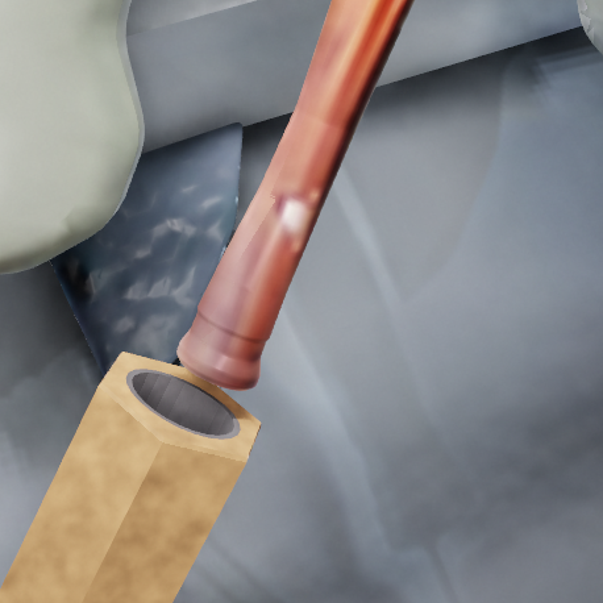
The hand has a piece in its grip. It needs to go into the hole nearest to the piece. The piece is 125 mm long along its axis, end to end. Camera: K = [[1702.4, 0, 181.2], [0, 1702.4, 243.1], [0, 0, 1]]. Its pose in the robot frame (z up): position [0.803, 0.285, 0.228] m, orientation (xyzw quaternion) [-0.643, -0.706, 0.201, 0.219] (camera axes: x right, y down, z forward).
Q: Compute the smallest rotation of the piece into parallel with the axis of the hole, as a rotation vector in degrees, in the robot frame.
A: [-3, 1, -3]
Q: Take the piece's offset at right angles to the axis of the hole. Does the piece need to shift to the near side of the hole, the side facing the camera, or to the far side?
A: near
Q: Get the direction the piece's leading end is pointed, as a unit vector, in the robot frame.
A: [0.56, -0.27, -0.78]
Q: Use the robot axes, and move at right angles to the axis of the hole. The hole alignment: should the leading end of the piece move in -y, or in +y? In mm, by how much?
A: 2.5 mm -y
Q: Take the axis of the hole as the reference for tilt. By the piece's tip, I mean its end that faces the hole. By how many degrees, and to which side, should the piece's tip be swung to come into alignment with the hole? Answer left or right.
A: 4.1 degrees, left
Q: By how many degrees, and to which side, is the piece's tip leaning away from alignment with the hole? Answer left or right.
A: 4.1 degrees, right
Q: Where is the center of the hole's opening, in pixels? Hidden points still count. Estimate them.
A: (183, 403)
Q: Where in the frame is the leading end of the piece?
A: (213, 375)
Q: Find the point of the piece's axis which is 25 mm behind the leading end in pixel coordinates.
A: (282, 210)
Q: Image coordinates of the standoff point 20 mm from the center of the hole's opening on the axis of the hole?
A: (247, 275)
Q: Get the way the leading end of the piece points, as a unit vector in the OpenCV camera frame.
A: [-0.35, 0.88, 0.32]
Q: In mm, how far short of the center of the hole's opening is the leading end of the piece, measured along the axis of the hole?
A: 3.6 mm
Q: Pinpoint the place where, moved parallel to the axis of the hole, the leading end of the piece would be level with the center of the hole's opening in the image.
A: (202, 397)
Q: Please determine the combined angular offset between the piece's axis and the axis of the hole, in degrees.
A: 4.1
